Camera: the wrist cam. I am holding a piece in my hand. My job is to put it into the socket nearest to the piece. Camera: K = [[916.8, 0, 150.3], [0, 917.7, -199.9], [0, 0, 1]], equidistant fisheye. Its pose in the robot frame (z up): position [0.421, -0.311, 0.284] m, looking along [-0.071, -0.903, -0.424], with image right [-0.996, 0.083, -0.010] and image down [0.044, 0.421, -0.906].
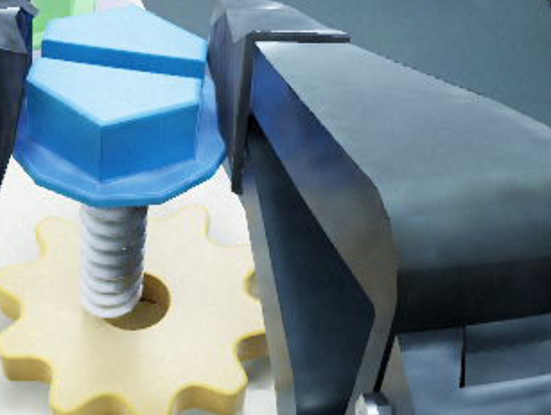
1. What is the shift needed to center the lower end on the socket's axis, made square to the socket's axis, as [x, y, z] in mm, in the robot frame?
[-4.1, 0.5, 0.0]
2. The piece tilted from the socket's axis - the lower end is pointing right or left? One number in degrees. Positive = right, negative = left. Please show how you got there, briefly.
Lower end at (110, 296)
50 mm back along its center line: (117, 103)
If it were straight, that would be at (97, 108)
The difference has a component of 20.3 px right
At about 6.78 px/mm, that's 20.3 / 6.78 = 3.0 mm
Its tail end leans asin(3.0 / 50) = 3° that way, so its lower end points left
Final answer: -3
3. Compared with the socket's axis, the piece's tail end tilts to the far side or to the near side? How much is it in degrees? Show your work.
If it were straight, the piece would be seen about 34° from end-on
It's seen about 35° from end-on
Its tail end leans 35 - 34 = 1° to the far side, so its lower end points to the near side
Final answer: Far side, 1°
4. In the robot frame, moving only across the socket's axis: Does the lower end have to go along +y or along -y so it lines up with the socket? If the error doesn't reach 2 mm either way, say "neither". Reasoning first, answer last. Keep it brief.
Move right ≈ 4.1 mm, along [-1.00, 0.01, 0.00]
Move to the far side ≈ -0.5 mm, along [-0.01, -1.00, 0.00]
y: 4.1 × 0.01 + -0.5 × -1.0 = 0.5 mm
Final answer: neither
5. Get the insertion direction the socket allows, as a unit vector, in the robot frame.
[0.00, 0.00, -1.00]
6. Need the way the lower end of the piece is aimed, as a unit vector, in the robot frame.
[0.06, 0.02, -1.00]
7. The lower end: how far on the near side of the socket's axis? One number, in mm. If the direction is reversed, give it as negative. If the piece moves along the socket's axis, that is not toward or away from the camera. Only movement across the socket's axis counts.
-0.5
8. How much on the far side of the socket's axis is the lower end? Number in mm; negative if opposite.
0.5
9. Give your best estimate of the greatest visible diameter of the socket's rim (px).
74 px
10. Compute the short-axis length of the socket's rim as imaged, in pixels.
58 px
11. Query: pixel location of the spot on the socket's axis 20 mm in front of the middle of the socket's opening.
(130, 236)
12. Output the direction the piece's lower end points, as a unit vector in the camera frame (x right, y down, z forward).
[-0.05, 0.91, 0.40]
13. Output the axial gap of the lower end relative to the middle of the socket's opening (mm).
0.9 mm
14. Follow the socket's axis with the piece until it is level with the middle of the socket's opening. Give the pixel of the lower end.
(110, 299)
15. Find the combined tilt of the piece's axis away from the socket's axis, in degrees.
4°
